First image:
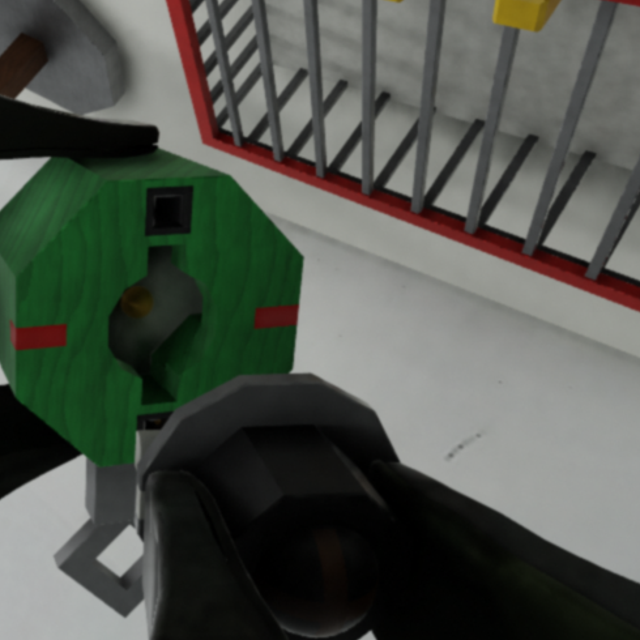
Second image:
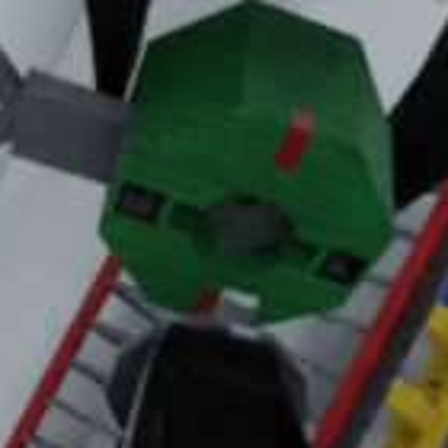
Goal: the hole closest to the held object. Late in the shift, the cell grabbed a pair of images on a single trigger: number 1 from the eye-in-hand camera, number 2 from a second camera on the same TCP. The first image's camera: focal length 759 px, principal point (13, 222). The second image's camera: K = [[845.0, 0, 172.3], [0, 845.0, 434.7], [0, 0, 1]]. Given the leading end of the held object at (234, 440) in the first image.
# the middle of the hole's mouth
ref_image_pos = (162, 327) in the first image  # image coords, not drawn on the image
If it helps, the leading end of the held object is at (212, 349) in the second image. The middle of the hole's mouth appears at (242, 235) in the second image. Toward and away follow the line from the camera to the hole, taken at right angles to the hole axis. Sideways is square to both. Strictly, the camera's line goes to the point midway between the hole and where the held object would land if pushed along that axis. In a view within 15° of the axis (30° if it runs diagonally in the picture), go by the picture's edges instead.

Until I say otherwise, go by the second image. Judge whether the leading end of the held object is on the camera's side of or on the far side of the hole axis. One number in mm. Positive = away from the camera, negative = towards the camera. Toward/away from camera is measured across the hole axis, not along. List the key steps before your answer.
The second image: leading end at (212, 349), hole at (242, 235)
The first image: leading end at (234, 440), hole at (162, 327)
Let g be the gap along the axis, d the offset away from the second image's camera, and s the offset to the right in the second image
s ≈ -4.5 mm
In the second image it looks 23.8 mm out along the axis: 0.7 g + 0.71 d + 0.01 s = 23.8
In the first image it looks 5.9 mm across the axis (down is positive): -0.88 d - 0.47 s = 5.9
Solving: g = 38.4 mm, d = -4.3 mm
=> -4.3
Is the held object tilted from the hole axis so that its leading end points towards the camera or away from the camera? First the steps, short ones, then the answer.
Leading end at (212, 349)
10 mm back along its center line: (209, 382)
If it were straight, that would be at (208, 388)
The difference has a component of 4.7 px towards the camera
At about 2.83 px/mm, that's 4.7 / 2.83 = 1.7 mm
Its rear end leans asin(1.7 / 10) = 10° that way, so its leading end points away from the camera
=> Away
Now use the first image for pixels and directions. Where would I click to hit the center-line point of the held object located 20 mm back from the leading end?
(279, 517)
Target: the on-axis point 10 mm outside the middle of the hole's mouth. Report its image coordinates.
(181, 344)
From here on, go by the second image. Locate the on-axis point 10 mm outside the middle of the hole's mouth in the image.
(240, 266)
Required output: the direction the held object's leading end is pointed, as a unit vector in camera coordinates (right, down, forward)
[0.10, -0.74, 0.66]
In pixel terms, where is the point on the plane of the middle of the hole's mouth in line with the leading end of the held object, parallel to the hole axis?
(224, 221)
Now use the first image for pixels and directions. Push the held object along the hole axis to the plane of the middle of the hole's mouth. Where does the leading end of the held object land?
(149, 351)
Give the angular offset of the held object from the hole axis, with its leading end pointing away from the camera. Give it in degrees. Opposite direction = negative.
4
